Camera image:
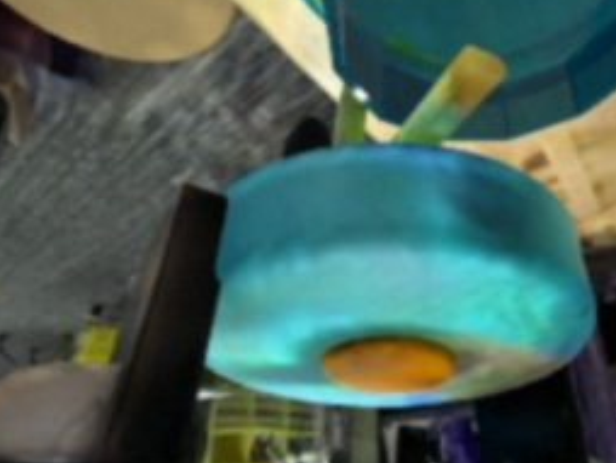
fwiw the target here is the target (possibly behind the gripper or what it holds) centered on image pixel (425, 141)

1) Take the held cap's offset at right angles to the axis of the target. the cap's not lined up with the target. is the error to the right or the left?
to the left
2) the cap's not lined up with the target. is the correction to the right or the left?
to the right
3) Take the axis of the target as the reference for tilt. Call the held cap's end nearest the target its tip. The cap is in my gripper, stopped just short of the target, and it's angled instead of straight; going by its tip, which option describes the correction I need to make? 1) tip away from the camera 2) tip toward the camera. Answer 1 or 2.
2
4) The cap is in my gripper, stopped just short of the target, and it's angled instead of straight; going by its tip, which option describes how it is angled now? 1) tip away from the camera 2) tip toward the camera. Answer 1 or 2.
1
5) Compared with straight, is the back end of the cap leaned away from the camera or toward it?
Toward the camera
